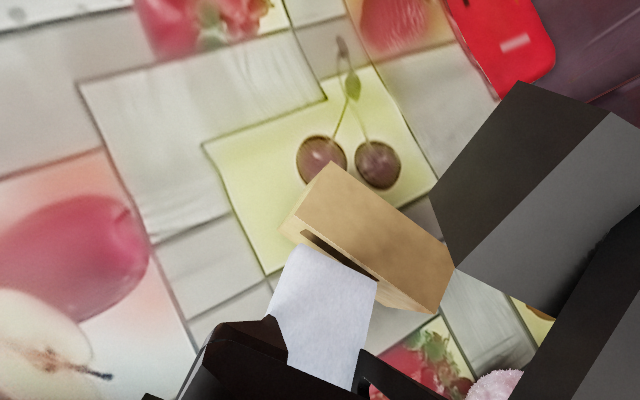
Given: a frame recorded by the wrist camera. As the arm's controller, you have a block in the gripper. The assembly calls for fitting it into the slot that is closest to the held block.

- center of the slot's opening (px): (338, 256)
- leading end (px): (334, 265)
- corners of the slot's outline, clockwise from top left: (298, 232), (306, 228), (381, 281), (367, 281)
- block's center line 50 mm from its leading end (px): (306, 356)
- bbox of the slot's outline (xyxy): [298, 228, 381, 281]
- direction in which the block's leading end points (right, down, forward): [0.30, -0.75, 0.58]
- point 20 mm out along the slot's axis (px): (321, 286)
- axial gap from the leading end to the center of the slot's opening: 6.0 mm
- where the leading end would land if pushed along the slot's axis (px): (339, 256)
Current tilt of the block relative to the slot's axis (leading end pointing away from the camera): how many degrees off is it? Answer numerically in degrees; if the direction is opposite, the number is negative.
14
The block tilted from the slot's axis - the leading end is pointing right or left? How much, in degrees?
left, 12 degrees
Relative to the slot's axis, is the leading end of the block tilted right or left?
left
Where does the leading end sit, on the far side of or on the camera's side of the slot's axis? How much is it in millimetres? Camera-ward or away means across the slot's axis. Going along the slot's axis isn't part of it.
Unclear from this view: somewhere between 4.0 mm to the camera's side and 7.0 mm to the far side. A closer look or another angle would help.
